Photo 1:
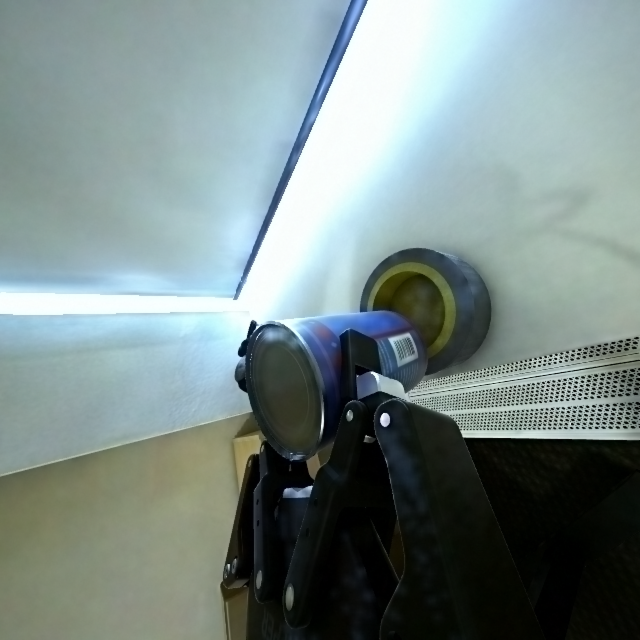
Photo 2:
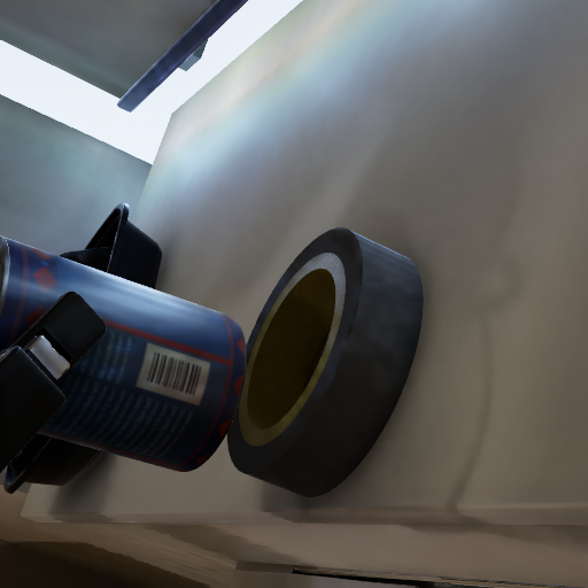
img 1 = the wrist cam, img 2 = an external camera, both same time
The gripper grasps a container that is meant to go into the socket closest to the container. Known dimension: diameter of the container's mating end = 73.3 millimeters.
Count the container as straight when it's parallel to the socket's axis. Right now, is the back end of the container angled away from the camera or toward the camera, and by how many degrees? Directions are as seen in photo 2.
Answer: Toward the camera, 9 degrees
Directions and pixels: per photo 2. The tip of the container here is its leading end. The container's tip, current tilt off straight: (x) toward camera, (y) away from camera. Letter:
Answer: y
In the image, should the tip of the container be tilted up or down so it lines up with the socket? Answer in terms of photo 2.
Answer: down
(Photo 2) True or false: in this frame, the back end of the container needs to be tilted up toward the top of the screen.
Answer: True
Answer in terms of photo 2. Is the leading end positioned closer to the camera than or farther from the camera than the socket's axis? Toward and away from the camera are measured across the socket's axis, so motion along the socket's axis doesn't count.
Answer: Farther
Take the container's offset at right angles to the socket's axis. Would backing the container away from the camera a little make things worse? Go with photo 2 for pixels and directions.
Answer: Yes
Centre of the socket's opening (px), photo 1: (403, 312)
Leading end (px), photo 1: (385, 351)
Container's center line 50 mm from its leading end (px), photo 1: (350, 363)
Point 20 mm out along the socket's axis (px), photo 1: (389, 313)
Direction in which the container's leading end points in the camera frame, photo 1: [0.72, -0.08, 0.69]
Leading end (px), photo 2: (203, 392)
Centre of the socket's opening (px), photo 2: (289, 348)
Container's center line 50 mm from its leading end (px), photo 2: (104, 362)
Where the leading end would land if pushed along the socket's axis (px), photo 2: (258, 415)
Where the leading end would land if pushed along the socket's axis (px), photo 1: (405, 348)
